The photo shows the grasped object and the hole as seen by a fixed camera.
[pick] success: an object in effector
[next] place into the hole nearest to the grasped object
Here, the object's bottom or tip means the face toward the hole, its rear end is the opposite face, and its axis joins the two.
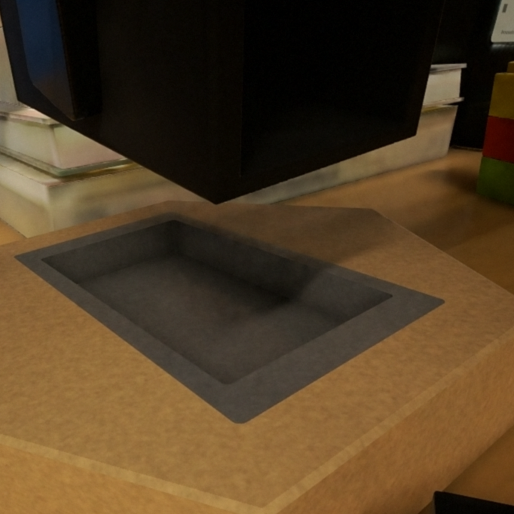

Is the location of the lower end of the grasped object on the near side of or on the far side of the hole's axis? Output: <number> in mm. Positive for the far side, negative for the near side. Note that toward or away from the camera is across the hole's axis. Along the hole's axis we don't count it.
-8
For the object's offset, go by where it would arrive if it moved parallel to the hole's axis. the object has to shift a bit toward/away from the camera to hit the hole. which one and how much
away, 8 mm
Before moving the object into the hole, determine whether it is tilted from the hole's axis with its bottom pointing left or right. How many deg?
1 degree left
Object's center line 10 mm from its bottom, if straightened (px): (178, 64)
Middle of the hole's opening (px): (191, 274)
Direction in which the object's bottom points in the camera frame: [0.05, 0.83, 0.55]
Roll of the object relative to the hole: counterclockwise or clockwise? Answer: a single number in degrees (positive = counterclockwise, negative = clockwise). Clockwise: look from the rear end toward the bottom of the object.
-3
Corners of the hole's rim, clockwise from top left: (39, 258), (173, 219), (396, 295), (225, 386)
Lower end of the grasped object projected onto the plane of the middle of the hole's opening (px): (196, 287)
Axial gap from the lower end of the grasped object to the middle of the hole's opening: 40 mm
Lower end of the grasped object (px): (182, 115)
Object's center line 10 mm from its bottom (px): (180, 64)
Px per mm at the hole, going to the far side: 1.5
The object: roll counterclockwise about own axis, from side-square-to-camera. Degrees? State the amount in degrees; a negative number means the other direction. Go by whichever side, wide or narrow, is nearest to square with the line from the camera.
+33
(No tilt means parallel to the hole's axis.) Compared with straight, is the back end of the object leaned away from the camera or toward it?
Toward the camera
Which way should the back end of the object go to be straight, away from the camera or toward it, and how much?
Away from the camera, 9 degrees.
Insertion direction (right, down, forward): [0.08, 0.90, 0.42]
